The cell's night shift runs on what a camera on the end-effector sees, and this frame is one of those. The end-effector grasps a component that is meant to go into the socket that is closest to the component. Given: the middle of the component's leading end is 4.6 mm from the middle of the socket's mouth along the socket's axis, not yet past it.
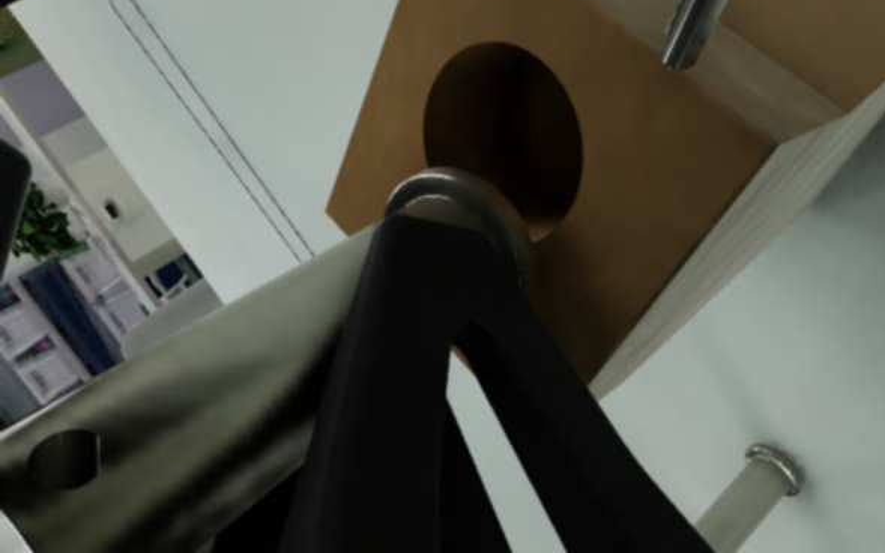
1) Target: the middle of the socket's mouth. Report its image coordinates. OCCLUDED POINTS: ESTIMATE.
(496, 147)

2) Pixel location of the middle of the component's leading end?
(463, 248)

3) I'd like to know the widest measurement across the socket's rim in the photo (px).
206 px

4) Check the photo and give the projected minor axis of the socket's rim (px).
156 px

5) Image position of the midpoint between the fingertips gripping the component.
(389, 260)

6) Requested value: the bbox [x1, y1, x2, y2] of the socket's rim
[423, 41, 582, 245]

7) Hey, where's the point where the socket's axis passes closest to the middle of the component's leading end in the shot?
(475, 152)

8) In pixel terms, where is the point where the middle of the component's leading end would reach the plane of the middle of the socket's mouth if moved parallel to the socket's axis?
(483, 240)

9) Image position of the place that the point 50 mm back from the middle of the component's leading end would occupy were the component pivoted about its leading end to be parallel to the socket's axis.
(117, 384)

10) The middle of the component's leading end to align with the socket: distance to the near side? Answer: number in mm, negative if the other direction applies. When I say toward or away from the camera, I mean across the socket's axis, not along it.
+7.9

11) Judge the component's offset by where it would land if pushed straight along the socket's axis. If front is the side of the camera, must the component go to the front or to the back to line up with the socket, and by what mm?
To the front, 7.9 mm.

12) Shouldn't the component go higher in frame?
Yes

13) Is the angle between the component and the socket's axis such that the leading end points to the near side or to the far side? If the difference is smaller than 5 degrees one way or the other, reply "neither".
neither

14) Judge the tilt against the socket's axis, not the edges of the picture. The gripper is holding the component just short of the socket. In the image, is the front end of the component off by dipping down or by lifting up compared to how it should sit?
up
